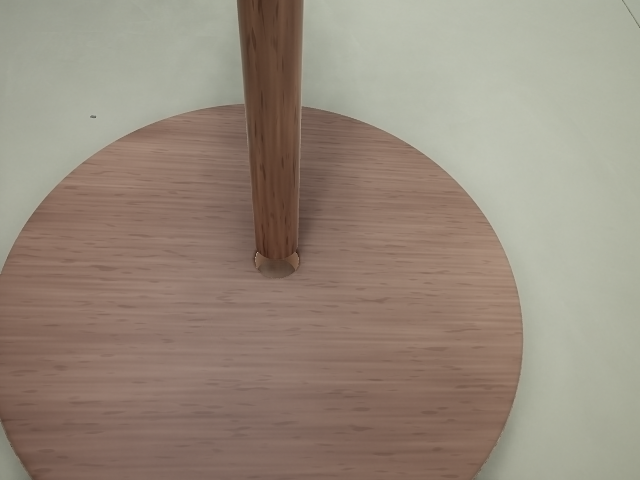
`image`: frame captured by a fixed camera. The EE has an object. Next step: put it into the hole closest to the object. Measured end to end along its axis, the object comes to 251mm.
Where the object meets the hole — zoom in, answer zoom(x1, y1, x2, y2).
zoom(160, 130, 360, 330)
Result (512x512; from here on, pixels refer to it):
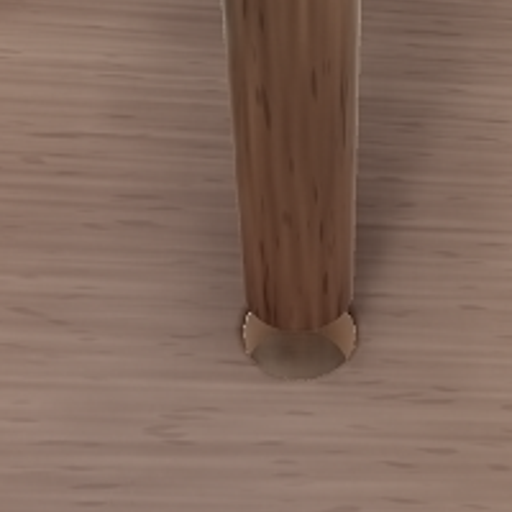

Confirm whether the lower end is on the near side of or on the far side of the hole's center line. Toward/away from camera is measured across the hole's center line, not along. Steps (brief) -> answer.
Lower end at (299,295), hole at (300,328)
Gap along the axis ≈ 4.0 mm
Pushed straight in, it lands at (298,315)
Its miss has a component of 13.5 px to the far side
Scale that way ≈ 7.38 px/mm
Offset = 13.5 / 7.38 = 1.8 mm
=> Far side

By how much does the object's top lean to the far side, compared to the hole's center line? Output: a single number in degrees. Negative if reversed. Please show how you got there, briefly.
Lower end at (299,295)
30 mm back along its center line: (292,63)
If it were straight, that would be at (308,102)
The difference has a component of 42.0 px to the far side
At about 7.89 px/mm, that's 42.0 / 7.89 = 5.3 mm
Its top leans asin(5.3 / 30) = 10° that way, so its lower end points to the near side
=> 10

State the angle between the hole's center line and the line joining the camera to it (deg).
33°

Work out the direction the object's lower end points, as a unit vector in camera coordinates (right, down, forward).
[-0.05, 0.71, 0.70]
